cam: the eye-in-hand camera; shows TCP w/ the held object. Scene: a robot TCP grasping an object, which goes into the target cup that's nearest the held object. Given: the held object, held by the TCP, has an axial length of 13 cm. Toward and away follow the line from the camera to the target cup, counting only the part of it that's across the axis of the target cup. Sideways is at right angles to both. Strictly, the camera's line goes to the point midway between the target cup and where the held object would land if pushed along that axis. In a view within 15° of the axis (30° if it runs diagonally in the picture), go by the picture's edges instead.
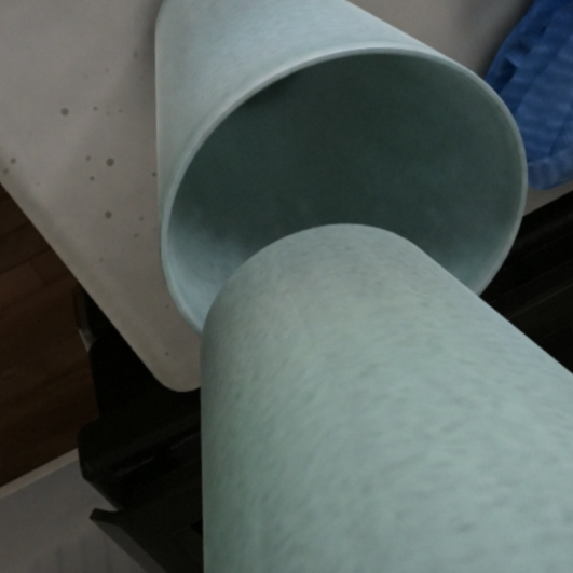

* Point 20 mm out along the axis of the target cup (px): [379, 279]
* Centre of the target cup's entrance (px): [350, 230]
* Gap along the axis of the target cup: 21.1 mm
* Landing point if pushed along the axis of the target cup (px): [300, 279]

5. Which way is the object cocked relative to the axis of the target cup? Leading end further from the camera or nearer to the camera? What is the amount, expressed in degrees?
Further, 6°

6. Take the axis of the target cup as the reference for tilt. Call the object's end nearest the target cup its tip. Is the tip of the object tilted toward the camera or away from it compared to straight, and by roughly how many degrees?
Away from the camera, 6°
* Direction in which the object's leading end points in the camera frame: [-0.21, -0.47, 0.86]

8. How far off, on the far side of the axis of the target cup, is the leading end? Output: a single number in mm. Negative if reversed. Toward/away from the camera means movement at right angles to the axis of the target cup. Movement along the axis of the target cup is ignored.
6.1

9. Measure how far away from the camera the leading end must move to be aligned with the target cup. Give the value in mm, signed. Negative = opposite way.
-6.1

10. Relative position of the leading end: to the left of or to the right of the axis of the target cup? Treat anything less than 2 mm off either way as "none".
Left

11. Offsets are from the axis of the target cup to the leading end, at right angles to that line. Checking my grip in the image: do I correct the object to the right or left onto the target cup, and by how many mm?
Right, 15.9 mm
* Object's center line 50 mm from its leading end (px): [403, 495]
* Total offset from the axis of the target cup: 17.0 mm
